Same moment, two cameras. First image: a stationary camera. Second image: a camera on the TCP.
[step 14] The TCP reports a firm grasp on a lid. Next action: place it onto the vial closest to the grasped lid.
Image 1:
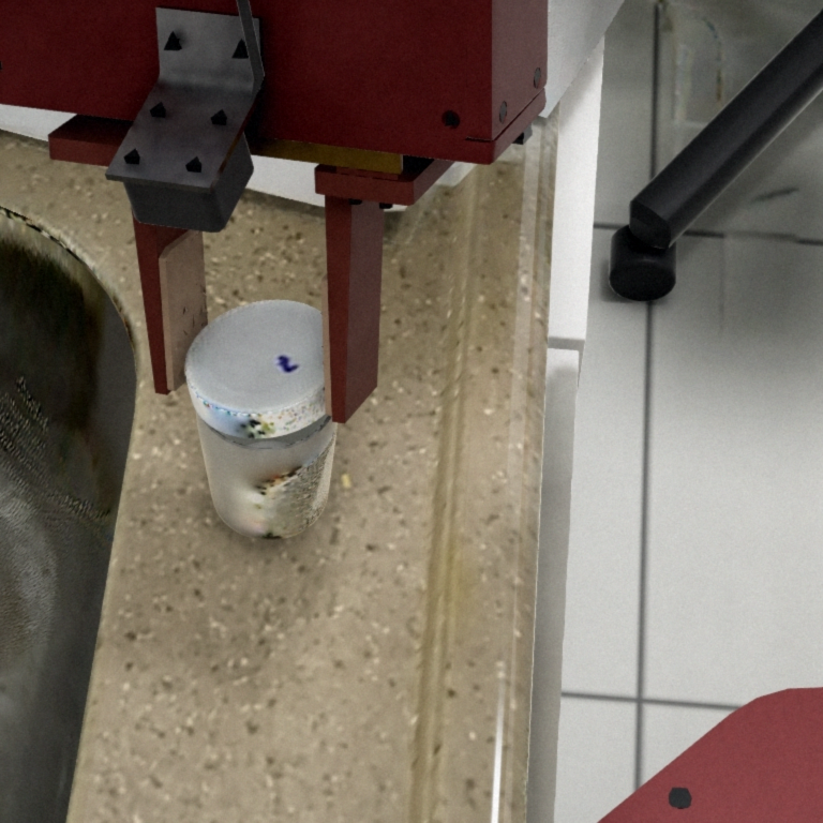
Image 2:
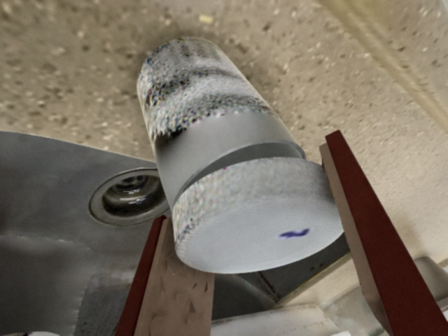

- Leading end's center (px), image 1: [269, 380]
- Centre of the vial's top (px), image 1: [266, 389]
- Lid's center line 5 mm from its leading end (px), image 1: [266, 367]
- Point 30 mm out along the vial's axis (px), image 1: [264, 324]
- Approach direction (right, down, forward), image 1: [-0.03, 0.56, 0.83]
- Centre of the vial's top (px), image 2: [242, 192]
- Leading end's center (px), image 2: [255, 207]
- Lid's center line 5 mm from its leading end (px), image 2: [259, 224]
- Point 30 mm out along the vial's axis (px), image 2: [298, 298]
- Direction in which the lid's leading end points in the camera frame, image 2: [-0.15, -0.80, 0.58]
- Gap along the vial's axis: 5 mm
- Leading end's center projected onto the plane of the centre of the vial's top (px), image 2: [246, 191]
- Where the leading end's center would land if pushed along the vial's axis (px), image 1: [269, 392]
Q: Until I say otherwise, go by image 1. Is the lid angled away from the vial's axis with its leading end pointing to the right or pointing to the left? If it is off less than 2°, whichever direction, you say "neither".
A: Right
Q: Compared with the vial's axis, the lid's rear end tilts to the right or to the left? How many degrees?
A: 9° left
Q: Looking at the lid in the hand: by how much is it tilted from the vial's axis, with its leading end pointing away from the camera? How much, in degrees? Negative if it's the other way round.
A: -10
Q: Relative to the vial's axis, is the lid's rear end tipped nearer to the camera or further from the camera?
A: Further
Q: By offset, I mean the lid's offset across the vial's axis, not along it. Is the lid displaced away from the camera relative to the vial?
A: No
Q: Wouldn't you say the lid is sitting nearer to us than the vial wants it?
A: Yes
